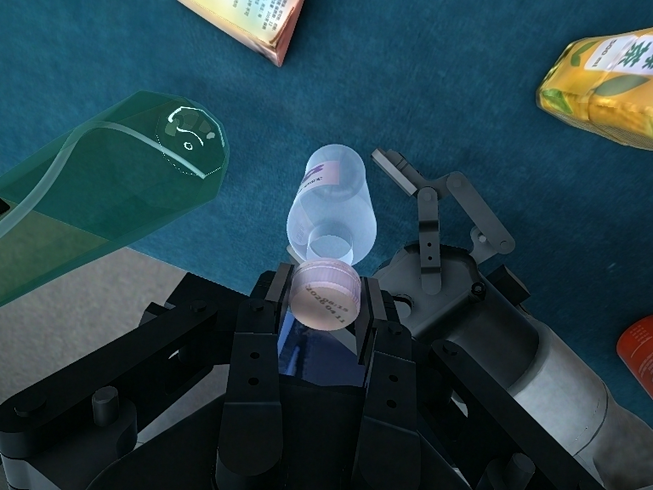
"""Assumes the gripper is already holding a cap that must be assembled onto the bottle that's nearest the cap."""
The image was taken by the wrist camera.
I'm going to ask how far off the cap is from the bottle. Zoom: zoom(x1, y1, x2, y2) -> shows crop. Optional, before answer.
zoom(260, 230, 400, 370)
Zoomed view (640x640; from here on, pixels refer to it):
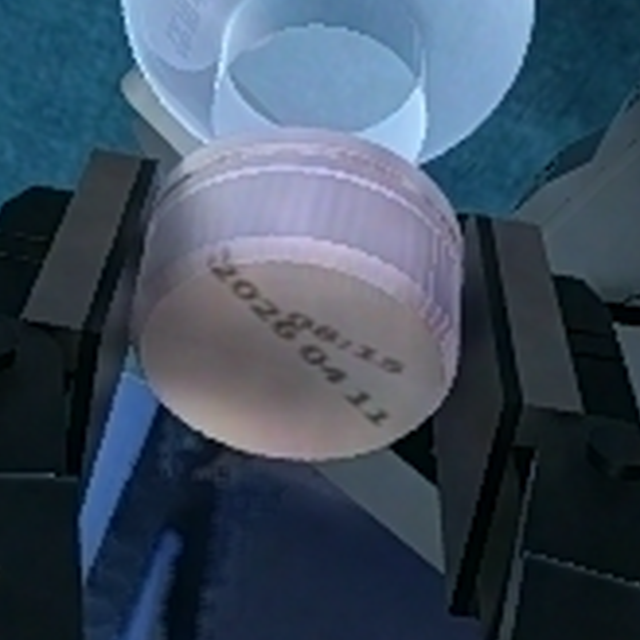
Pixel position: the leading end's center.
(304, 242)
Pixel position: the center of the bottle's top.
(318, 119)
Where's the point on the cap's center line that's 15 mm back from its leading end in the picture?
(290, 351)
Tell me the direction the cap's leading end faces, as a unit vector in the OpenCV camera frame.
[0.10, -0.63, 0.77]
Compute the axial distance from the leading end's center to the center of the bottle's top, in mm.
22 mm
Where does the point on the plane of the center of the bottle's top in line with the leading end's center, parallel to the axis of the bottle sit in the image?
(316, 131)
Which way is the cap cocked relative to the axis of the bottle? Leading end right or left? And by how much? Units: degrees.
right, 1 deg
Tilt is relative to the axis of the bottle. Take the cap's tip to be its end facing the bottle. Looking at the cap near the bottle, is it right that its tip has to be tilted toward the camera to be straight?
No
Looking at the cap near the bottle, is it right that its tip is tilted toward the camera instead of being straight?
Yes
